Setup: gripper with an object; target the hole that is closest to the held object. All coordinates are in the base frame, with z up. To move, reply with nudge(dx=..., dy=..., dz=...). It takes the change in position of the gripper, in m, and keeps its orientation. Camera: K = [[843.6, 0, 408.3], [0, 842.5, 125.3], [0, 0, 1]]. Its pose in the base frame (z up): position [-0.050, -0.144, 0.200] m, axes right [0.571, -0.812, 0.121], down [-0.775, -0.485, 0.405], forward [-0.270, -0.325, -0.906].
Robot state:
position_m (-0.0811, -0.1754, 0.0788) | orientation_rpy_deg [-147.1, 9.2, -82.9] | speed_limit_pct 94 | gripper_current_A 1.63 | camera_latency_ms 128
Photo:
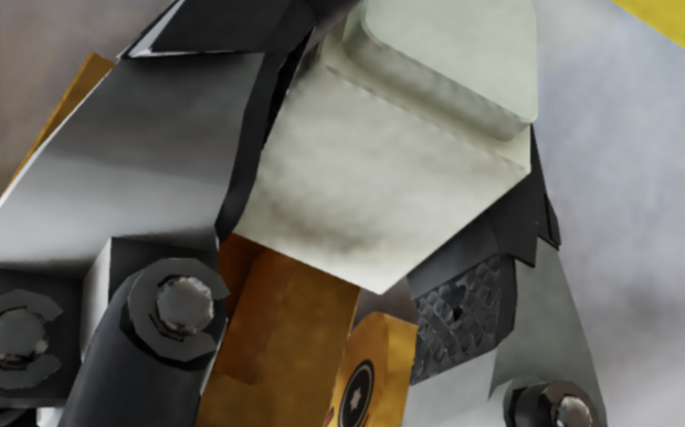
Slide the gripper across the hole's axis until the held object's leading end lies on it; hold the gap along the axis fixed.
nudge(dx=-0.0057, dy=0.0083, dz=0.0089)
